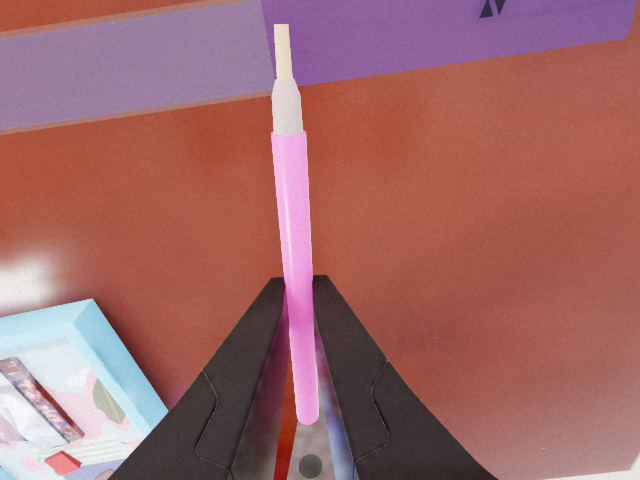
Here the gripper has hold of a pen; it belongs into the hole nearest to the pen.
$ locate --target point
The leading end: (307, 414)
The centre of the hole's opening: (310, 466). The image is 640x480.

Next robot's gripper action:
Shift the pen 2.6 mm toward the camera. Then slide it straight in.
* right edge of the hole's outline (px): (322, 465)
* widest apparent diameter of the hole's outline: 25 px
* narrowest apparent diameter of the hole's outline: 24 px
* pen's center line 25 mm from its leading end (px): (304, 358)
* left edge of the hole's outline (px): (298, 467)
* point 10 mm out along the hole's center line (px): (309, 449)
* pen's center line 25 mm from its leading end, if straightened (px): (305, 359)
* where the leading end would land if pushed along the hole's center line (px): (309, 458)
